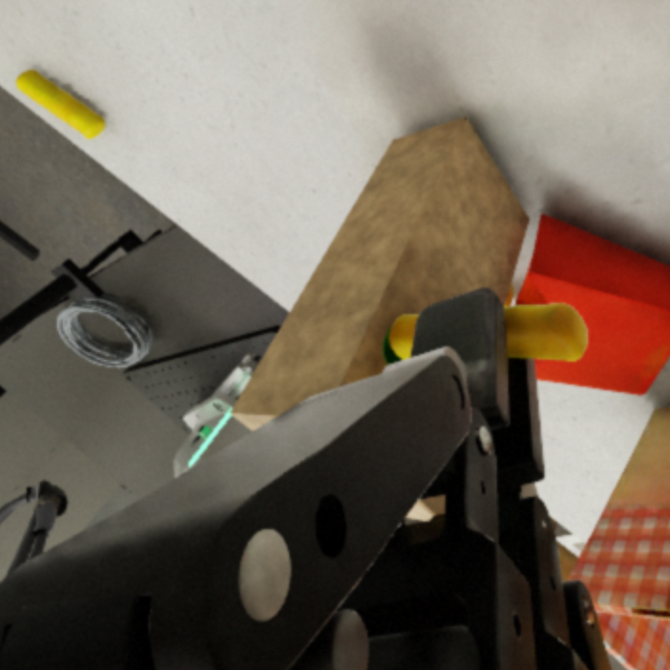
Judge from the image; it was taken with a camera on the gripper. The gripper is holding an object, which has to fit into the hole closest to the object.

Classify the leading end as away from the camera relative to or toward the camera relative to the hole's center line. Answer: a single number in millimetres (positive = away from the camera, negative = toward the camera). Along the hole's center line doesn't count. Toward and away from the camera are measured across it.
-1.6

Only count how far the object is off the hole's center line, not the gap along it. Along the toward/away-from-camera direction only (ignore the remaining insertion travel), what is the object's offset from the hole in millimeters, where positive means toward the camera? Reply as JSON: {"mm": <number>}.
{"mm": 1.6}
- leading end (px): (399, 339)
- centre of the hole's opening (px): (401, 351)
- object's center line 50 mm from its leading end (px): (563, 333)
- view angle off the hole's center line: 50 degrees
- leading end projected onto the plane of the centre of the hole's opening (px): (397, 339)
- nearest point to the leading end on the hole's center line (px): (403, 351)
